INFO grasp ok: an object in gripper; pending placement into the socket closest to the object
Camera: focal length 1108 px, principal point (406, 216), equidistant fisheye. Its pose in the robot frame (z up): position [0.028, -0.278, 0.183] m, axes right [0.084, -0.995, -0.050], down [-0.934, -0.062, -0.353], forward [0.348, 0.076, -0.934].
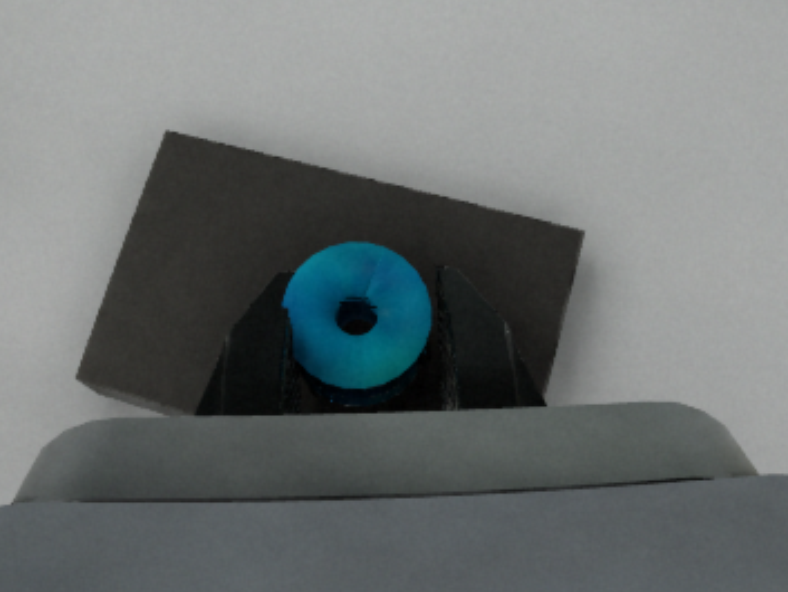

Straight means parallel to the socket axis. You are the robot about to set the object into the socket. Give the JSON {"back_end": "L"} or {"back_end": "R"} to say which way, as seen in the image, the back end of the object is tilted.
{"back_end": "R"}

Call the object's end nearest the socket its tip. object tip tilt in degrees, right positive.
-4

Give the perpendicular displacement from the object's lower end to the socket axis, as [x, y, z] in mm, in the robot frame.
[0.1, -0.1, 0.0]

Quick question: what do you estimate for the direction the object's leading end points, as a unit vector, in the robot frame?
[0.04, 0.07, -1.00]

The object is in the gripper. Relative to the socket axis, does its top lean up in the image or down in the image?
down

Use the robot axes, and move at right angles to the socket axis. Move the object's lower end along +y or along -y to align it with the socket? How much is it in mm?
0 mm

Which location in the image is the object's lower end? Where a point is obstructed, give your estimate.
(358, 338)

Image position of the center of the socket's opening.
(364, 352)

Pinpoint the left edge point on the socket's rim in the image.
(297, 353)

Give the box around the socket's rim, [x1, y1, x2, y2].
[298, 288, 431, 418]

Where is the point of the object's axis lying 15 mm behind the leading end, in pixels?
(356, 316)

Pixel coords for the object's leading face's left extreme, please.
(290, 338)

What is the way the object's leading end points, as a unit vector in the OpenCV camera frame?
[-0.02, 0.31, 0.95]

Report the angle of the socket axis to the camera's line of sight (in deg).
15 deg

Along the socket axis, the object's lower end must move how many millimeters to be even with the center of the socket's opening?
Unclear when looking along the axis: about 0 to 15 mm. A side view would settle it.

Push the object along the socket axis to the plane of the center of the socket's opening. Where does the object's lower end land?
(363, 353)

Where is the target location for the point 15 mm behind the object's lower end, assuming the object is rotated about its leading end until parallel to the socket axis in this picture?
(348, 311)

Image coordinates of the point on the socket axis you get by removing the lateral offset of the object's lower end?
(359, 338)
